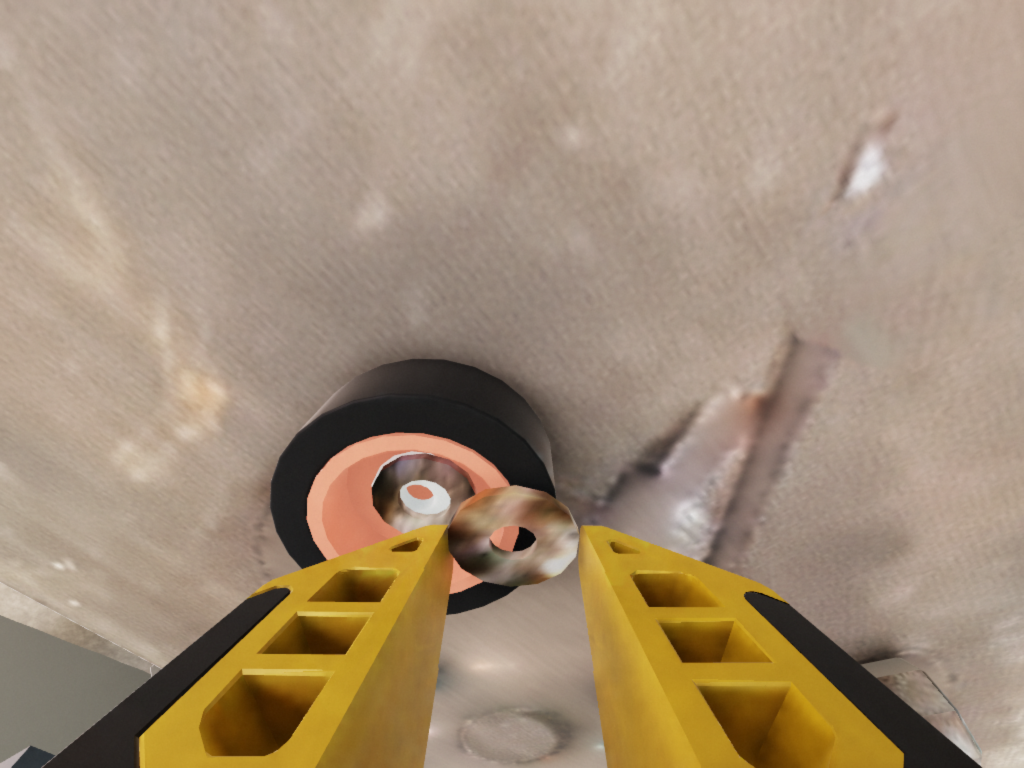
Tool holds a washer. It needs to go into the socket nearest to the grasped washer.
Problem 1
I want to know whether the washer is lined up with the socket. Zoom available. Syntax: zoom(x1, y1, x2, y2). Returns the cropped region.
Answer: zoom(240, 158, 850, 768)
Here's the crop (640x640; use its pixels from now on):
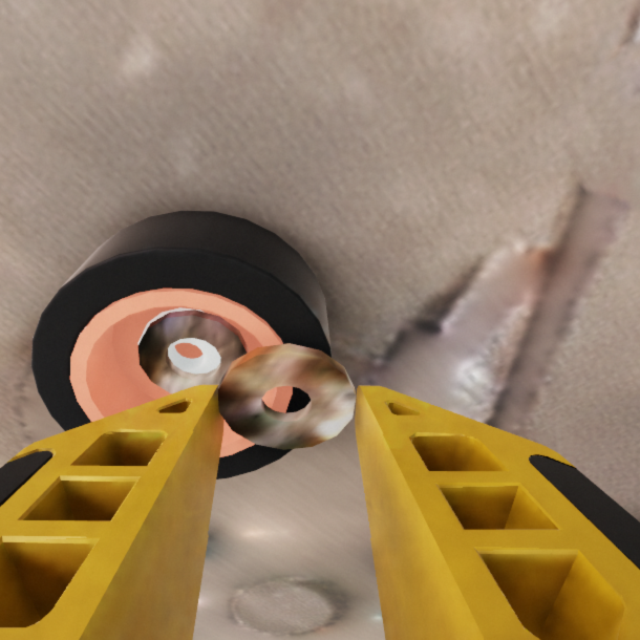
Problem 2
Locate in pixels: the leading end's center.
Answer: [286, 395]
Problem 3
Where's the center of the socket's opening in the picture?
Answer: [181, 386]
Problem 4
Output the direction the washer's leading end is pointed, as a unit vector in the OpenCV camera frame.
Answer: [0.01, -0.44, 0.90]
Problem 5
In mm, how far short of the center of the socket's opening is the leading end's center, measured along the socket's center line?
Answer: 2.3 mm
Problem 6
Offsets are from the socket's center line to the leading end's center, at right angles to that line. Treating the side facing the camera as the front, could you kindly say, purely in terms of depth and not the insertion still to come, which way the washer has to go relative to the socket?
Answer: Toward the back
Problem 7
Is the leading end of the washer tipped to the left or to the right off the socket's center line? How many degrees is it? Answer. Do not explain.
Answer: left, 1°
